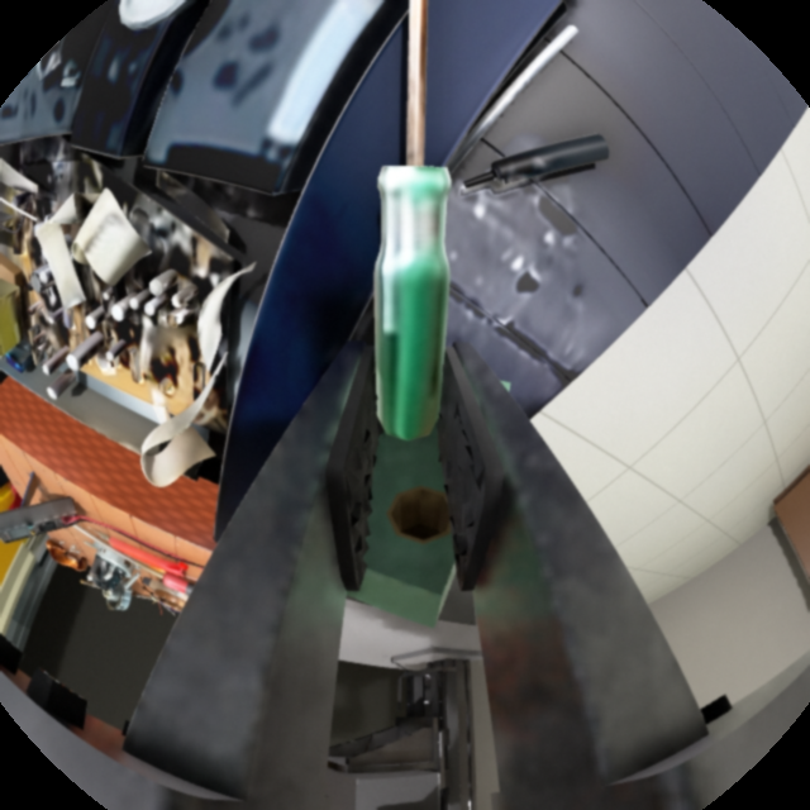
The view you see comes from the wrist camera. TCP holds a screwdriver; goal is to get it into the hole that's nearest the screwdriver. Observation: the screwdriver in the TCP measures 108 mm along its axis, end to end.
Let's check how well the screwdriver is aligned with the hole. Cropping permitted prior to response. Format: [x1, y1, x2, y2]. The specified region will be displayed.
[220, 220, 660, 660]
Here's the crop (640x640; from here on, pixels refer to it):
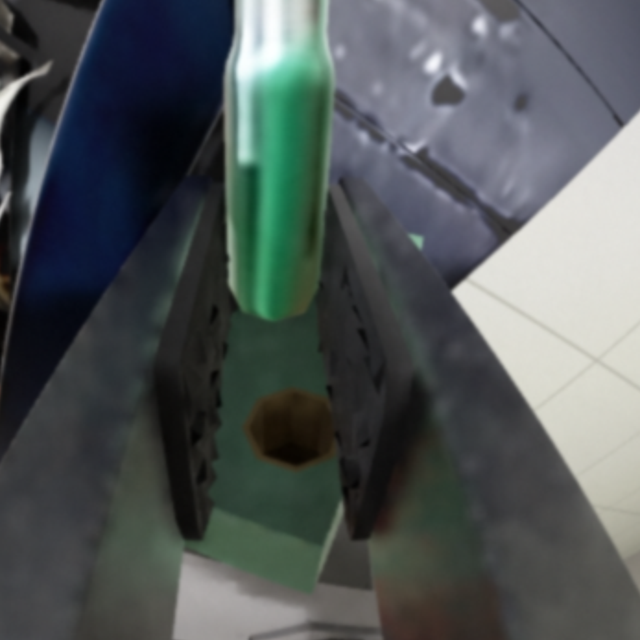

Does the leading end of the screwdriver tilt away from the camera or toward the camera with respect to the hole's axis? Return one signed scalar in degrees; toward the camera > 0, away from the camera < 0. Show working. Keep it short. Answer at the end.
If it were straight, the screwdriver would be seen about 49° from end-on
It's seen about 47° from end-on
Its tail end leans 49 - 47 = 2° toward the camera, so its leading end points away from the camera
So: -2

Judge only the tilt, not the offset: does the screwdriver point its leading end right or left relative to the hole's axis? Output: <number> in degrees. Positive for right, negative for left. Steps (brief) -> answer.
Leading end at x=273, y=296
30 mm back along its center line: x=278, y=119
If it were straight, that would be at x=272, y=117
The difference has a component of 6.6 px right
At about 7.95 px/mm, that's 6.6 / 7.95 = 0.8 mm
Its tail end leans asin(0.8 / 30) = 2° that way, so its leading end points left
So: -2

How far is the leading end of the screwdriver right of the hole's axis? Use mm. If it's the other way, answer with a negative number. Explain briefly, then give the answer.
Leading end at x=273, y=296, hole at x=294, y=427
Gap along the axis ≈ 37.1 mm
Pushed straight in, it lands at x=274, y=426
Its miss has a component of 20.0 px left
Scale that way ≈ 4.72 px/mm
Offset = 20.0 / 4.72 = 4.2 mm
So: -4.2
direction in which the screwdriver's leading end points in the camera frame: [-0.02, 0.77, 0.64]
